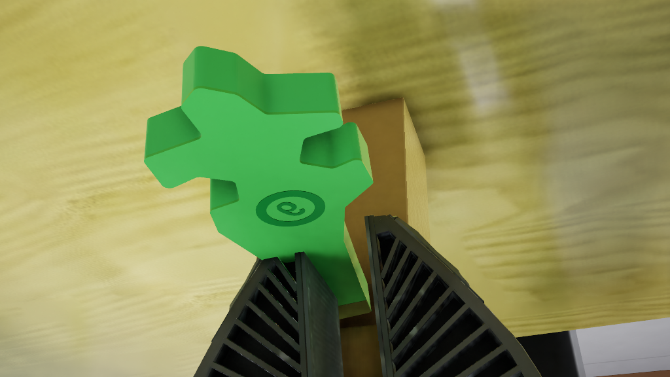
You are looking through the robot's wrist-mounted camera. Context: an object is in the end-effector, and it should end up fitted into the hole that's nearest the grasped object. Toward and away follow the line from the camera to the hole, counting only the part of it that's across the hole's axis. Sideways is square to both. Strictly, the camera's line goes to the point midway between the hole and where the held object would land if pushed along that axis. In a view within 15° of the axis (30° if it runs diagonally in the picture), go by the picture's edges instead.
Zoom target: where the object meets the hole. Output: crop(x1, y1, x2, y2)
crop(220, 167, 430, 377)
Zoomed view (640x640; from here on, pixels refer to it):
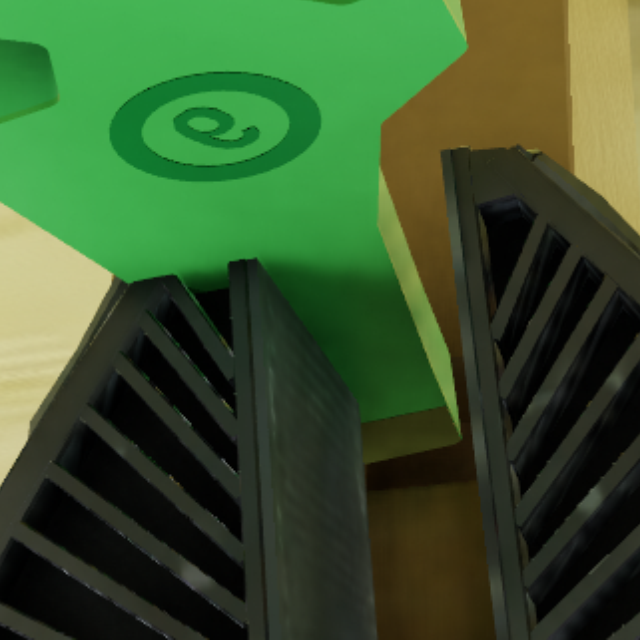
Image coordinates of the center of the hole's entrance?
(413, 423)
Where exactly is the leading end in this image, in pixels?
(375, 421)
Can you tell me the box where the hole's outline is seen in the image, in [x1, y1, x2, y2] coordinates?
[313, 349, 514, 497]
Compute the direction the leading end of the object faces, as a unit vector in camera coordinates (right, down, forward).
[0.20, 0.51, 0.84]
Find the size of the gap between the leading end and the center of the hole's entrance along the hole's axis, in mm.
3.8 mm
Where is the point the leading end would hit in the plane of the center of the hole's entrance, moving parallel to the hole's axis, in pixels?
(390, 441)
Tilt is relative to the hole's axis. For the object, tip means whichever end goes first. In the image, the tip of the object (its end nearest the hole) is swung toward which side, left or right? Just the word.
left
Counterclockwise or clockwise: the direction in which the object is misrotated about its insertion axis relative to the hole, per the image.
counterclockwise
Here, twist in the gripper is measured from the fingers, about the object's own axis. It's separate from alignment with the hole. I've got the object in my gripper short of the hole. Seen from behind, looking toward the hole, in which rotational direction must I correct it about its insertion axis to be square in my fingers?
Clockwise
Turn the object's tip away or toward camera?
toward
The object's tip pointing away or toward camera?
away
